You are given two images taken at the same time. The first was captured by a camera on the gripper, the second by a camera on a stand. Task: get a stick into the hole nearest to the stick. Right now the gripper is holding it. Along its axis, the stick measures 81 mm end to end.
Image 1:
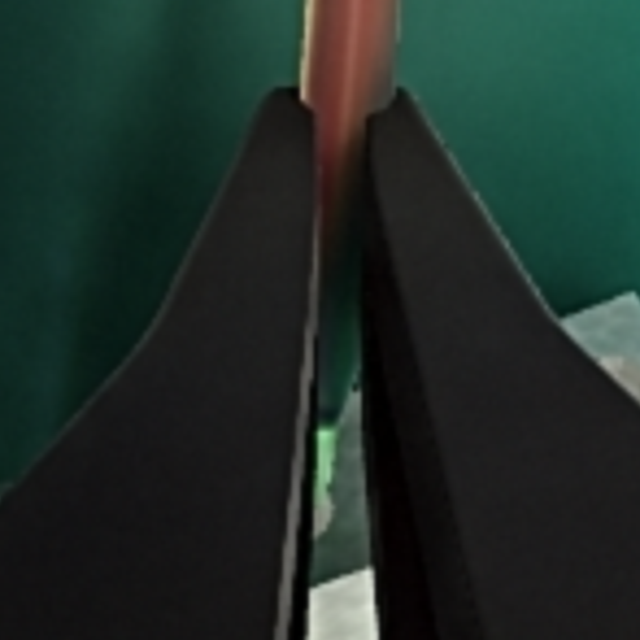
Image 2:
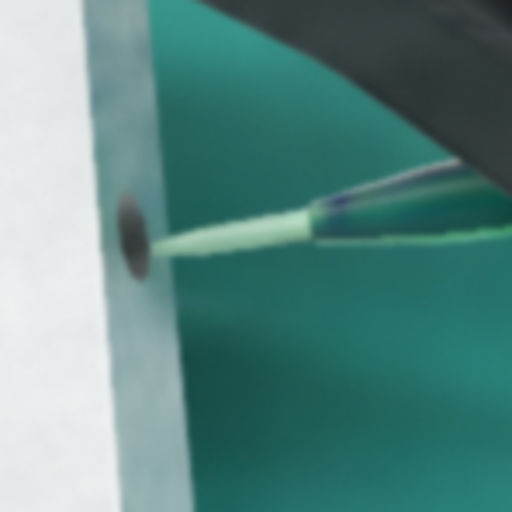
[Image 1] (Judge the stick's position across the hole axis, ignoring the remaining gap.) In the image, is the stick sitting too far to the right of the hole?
Yes
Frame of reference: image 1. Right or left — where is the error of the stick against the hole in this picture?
Right
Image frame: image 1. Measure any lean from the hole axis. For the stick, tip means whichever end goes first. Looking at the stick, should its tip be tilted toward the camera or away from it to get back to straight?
away
